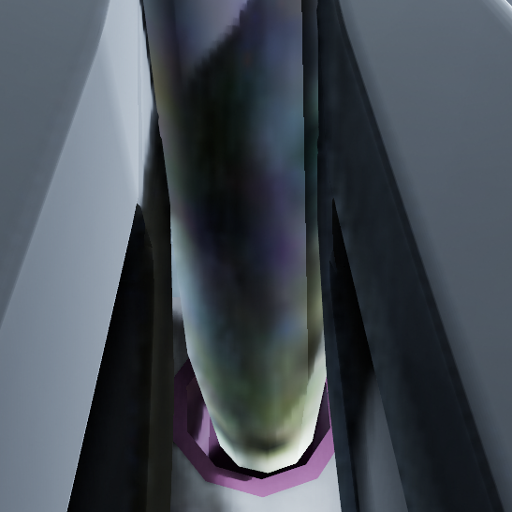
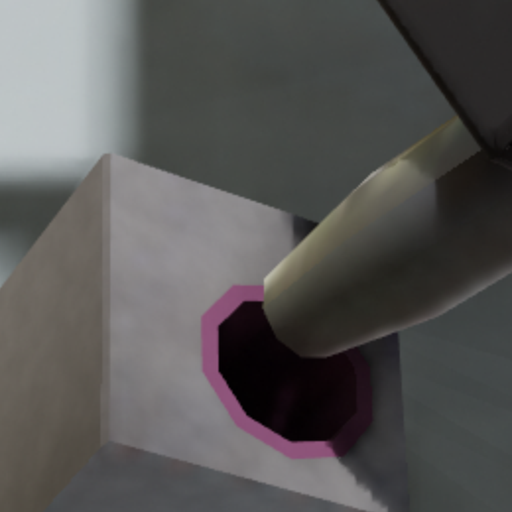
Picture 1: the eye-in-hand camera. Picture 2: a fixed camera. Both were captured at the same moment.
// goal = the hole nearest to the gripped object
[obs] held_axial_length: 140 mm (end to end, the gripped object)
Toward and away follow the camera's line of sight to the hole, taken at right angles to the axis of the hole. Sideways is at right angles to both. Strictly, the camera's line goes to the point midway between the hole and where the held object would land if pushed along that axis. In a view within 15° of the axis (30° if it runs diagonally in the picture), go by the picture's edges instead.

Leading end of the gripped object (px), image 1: (265, 428)
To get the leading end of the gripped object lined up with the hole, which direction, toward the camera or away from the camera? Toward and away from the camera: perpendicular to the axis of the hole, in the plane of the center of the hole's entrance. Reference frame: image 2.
Toward
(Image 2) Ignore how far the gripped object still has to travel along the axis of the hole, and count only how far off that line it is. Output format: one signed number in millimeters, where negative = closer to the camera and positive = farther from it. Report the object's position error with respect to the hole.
2.2
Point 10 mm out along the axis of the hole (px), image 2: (369, 286)
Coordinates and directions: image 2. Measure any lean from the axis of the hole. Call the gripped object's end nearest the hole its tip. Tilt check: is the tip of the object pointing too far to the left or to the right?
left
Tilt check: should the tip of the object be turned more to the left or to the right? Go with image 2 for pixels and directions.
right
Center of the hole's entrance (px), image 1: (257, 405)
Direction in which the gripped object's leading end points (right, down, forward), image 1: [0.05, 0.73, 0.68]
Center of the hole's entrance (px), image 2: (288, 370)
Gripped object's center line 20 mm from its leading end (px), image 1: (252, 223)
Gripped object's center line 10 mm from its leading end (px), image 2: (397, 249)
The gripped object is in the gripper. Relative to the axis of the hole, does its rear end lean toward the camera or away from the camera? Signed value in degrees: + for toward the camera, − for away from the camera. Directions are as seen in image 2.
5
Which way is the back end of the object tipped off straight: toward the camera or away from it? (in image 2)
The back end is tipped toward the camera.
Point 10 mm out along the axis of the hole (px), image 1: (265, 336)
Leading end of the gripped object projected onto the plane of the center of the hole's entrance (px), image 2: (283, 331)
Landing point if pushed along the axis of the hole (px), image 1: (263, 445)
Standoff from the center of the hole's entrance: 2.6 mm
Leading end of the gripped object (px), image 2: (304, 310)
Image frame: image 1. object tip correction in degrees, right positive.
-6
